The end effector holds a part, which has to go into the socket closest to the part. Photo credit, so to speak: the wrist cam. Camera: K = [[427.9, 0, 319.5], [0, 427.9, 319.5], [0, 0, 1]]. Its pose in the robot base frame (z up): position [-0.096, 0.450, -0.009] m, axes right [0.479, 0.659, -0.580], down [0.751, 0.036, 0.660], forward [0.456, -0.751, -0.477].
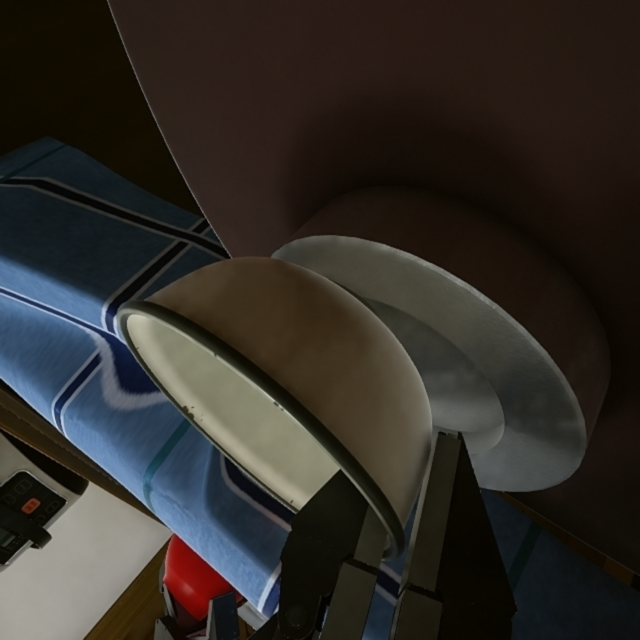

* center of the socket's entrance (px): (391, 380)
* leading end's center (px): (340, 331)
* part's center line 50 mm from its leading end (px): (247, 440)
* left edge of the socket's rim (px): (304, 314)
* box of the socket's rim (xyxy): [302, 294, 504, 454]
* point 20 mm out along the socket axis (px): (362, 422)
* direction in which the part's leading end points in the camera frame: [0.59, -0.65, 0.47]
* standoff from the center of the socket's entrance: 1.3 mm
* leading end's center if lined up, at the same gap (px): (389, 383)

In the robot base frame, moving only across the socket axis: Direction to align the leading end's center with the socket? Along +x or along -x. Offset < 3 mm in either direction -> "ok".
+x

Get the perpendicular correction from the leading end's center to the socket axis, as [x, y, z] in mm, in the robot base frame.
[25.1, 9.8, 0.0]

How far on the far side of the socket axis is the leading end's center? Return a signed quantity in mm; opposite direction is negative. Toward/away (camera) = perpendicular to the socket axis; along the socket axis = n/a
-8.7

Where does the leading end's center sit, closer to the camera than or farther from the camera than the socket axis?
closer

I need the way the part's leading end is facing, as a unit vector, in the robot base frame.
[0.01, 0.01, -1.00]

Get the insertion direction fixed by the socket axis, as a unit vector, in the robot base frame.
[0.00, 0.00, -1.00]

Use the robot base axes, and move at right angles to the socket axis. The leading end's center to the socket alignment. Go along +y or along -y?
+y
